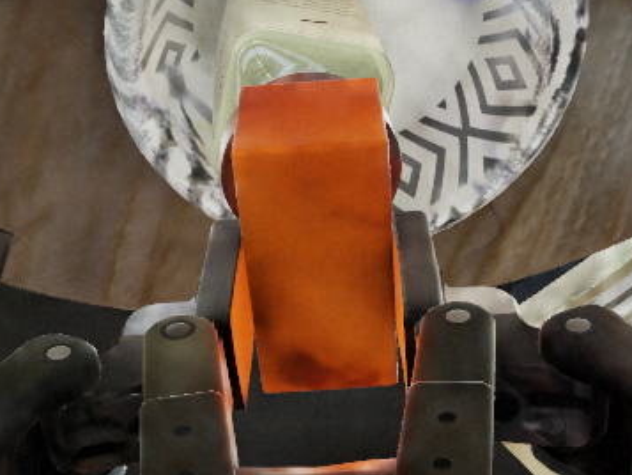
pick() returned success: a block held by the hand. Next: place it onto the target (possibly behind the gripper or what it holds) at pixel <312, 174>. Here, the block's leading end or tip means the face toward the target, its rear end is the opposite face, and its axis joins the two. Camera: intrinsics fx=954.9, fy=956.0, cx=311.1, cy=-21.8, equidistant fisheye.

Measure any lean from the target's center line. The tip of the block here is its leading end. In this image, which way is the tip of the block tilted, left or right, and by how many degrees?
Right, 5.2 degrees
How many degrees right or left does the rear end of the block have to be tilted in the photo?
5.2° right.
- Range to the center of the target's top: 22.8 cm
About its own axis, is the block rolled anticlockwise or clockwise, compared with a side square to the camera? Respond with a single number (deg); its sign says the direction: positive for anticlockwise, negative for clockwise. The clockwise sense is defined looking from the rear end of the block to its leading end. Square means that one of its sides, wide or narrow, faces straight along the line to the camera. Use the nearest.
2.6
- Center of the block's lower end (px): (318, 202)
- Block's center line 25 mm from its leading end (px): (320, 268)
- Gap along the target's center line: 1.84 cm
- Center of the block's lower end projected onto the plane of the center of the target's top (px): (310, 163)
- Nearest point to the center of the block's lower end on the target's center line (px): (320, 214)
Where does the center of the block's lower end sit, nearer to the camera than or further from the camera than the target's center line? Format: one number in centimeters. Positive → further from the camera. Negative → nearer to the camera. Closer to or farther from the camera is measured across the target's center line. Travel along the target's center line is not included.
-0.32
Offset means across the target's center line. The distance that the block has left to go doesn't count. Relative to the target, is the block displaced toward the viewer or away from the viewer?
Toward the viewer
